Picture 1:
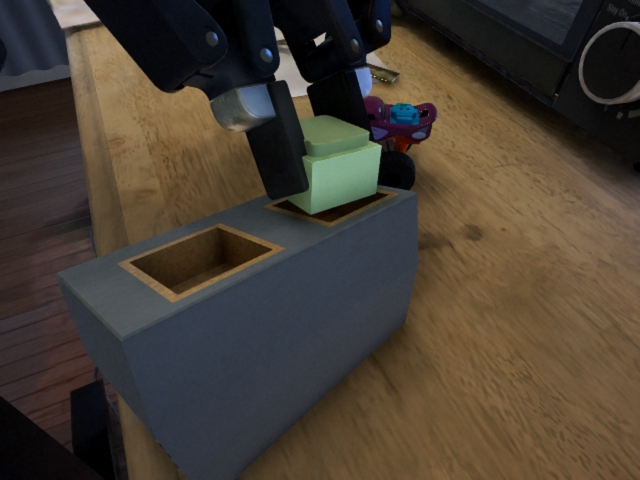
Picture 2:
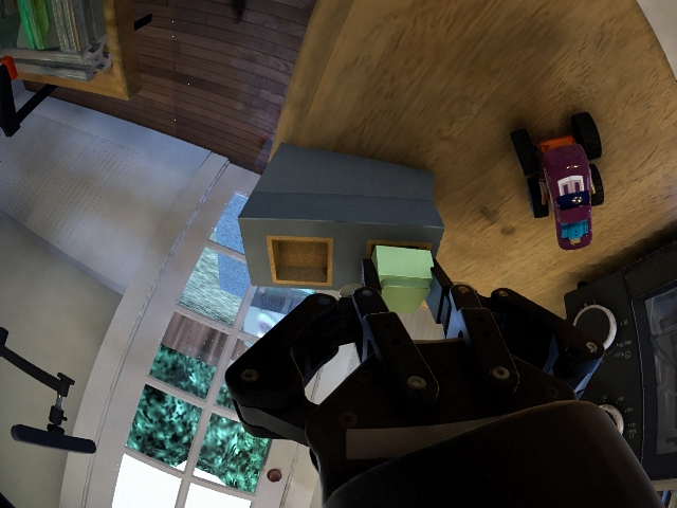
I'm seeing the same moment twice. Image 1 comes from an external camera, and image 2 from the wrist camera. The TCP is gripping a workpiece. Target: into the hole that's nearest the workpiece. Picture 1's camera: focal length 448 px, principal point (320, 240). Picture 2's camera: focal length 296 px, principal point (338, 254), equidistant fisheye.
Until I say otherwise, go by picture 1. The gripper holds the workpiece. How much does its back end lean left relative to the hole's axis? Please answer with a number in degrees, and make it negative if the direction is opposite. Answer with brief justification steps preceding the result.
Leading end at (318, 188)
20 mm back along its center line: (320, 138)
If it were straight, that would be at (312, 137)
The difference has a component of 8.0 px right
At about 2.73 px/mm, that's 8.0 / 2.73 = 2.9 mm
Its back end leans asin(2.9 / 20) = 8° that way, so its leading end points left
Answer: -8
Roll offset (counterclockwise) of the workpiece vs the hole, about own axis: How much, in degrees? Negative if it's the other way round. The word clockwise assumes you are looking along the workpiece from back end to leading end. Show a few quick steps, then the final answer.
Across its leading end, its midline runs from (284, 198) to (349, 179)
Matched to the hole, that would run from (287, 199) to (346, 178)
So it's rolled about 6° clockwise
Answer: -6
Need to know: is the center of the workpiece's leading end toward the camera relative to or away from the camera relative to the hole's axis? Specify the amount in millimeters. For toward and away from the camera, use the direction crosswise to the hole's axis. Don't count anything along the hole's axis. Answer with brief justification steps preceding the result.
Picture 1: leading end at (318, 188), hole at (330, 200)
Picture 2: leading end at (395, 265), hole at (395, 266)
Let g be the gap along the axis, d the offset away from picture 1's camera, and s the offset to the right in picture 1
s ≈ -4.0 mm
In picture 1 it looks 4.9 mm out along the axis: 0.94 g + 0.33 d = 4.9
In picture 2 it looks 0.2 mm across the axis (right is positive): 0.86 d + 0.51 s = 0.2
Solving: g = 4.3 mm, d = 2.6 mm
Answer: away, 2.6 mm
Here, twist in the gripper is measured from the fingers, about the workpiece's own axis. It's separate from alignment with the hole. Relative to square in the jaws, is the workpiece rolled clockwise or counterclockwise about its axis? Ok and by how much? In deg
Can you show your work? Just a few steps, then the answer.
Across its leading end, its midline runs from (284, 198) to (349, 179)
Square in the fingers, that would run from (288, 200) to (344, 177)
So it's rolled about 9° clockwise
Answer: clockwise, 9°
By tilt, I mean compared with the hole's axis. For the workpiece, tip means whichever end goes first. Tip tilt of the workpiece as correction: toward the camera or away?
As correction, the tip should be tilted 7° toward the camera.
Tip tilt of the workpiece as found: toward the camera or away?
As found, the tip is tilted 7° away from the camera.
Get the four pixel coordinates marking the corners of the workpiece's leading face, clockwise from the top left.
(261, 183), (325, 167), (376, 193), (310, 215)
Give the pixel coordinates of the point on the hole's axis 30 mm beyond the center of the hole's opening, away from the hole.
(322, 121)
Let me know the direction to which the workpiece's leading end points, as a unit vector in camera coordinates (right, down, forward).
[-0.05, 0.86, 0.52]
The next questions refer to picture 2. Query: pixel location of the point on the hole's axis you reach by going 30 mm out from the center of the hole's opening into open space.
(402, 304)
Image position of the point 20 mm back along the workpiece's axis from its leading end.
(399, 294)
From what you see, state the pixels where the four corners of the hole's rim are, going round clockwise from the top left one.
(371, 243), (427, 246), (415, 285), (366, 284)
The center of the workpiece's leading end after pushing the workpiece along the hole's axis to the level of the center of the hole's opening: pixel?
(395, 260)
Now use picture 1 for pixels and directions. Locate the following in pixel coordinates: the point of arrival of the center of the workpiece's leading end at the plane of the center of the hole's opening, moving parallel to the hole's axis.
(319, 199)
